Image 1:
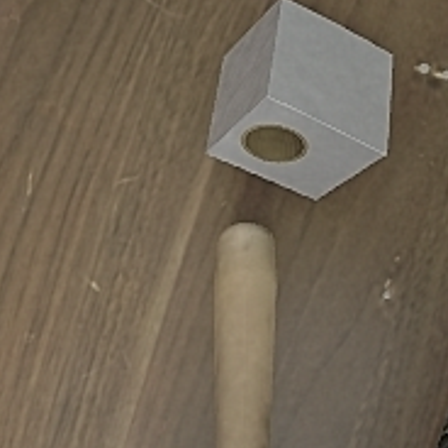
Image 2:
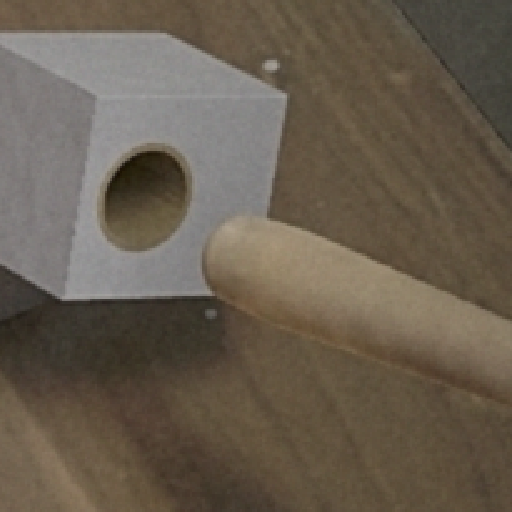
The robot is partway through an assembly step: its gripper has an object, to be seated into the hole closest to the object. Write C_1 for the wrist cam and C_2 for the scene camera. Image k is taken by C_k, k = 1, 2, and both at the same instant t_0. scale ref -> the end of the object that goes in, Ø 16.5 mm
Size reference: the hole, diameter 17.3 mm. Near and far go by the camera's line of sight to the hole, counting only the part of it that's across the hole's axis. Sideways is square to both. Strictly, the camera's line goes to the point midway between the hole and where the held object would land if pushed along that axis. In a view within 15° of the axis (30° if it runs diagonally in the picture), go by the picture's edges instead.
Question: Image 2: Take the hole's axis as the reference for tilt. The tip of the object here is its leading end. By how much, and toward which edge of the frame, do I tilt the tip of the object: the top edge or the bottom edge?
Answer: 5° toward the top edge
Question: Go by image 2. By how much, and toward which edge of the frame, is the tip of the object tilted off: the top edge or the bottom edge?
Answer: 5° toward the bottom edge
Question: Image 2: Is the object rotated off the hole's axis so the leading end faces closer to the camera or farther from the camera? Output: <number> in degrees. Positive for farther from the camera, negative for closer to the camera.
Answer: -5
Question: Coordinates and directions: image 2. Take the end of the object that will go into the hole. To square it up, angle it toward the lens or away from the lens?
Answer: Away from the lens
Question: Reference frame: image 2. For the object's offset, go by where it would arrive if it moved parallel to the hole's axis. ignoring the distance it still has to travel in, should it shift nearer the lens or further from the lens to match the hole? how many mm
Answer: further from the lens, 4.7 mm
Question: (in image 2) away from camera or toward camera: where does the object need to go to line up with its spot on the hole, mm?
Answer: away from camera, 4.7 mm
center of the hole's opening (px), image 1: x=274, y=144
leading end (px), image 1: x=246, y=230
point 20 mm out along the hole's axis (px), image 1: x=266, y=200
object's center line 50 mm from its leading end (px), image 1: x=243, y=405
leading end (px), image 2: x=226, y=252
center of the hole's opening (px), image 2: x=145, y=197
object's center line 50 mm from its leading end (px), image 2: x=428, y=333
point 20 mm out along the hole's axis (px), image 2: x=209, y=233
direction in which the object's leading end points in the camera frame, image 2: [-0.62, -0.27, 0.74]
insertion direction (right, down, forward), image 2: [-0.52, -0.32, 0.79]
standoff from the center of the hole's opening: 32.4 mm
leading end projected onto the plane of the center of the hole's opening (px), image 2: x=122, y=195
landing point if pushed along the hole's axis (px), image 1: x=260, y=136
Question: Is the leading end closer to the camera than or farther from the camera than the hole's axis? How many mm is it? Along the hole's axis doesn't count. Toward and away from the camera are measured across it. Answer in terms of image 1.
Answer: closer, 2.7 mm
